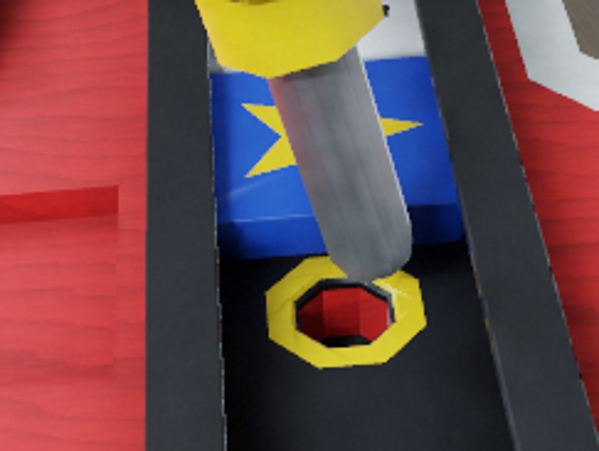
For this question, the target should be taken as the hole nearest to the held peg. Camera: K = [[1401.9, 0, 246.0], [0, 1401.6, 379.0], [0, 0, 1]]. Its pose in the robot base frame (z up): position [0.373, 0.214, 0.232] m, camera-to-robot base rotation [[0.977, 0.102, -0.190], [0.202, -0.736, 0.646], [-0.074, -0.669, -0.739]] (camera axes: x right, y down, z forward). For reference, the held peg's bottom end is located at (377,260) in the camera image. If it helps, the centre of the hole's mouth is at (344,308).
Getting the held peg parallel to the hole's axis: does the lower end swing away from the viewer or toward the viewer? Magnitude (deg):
3 deg away

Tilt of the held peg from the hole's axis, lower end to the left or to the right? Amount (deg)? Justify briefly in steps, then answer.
Lower end at (377,260)
30 mm back along its center line: (300,26)
If it were straight, that would be at (375,25)
The difference has a component of 74.8 px to the left
At about 10.62 px/mm, that's 74.8 / 10.62 = 7.0 mm
Its rear end leans asin(7.0 / 30) = 13° that way, so its lower end points to the right
=> 13 deg right

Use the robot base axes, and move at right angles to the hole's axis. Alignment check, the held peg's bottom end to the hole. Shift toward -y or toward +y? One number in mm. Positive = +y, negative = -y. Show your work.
Move to the right ≈ -3.8 mm, along [0.99, 0.16, 0.00]
Move away from the viewer ≈ 2.7 mm, along [-0.16, 0.99, 0.00]
y: -3.8 × 0.16 + 2.7 × 0.99 = 2.1 mm
=> 2.1

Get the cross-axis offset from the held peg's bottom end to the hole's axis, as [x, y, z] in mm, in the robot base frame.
[-4.2, 2.0, 0.0]

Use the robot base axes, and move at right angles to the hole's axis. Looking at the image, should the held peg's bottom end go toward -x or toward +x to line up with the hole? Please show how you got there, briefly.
Move to the right ≈ -3.8 mm, along [0.99, 0.16, 0.00]
Move away from the viewer ≈ 2.7 mm, along [-0.16, 0.99, 0.00]
x: -3.8 × 0.99 + 2.7 × -0.16 = -4.2 mm
=> -x

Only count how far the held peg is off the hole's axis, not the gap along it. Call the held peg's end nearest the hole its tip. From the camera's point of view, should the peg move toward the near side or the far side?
Toward the far side.

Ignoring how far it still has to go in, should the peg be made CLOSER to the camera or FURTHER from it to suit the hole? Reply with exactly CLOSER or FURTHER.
FURTHER

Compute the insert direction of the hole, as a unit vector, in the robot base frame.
[0.00, 0.00, -1.00]

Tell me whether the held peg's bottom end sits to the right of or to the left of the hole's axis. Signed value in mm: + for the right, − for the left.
3.8

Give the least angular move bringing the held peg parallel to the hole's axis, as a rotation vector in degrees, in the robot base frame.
[1, 14, 0]
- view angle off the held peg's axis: 51 deg
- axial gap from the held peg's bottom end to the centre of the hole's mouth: 10.0 mm
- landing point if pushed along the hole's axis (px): (377,324)
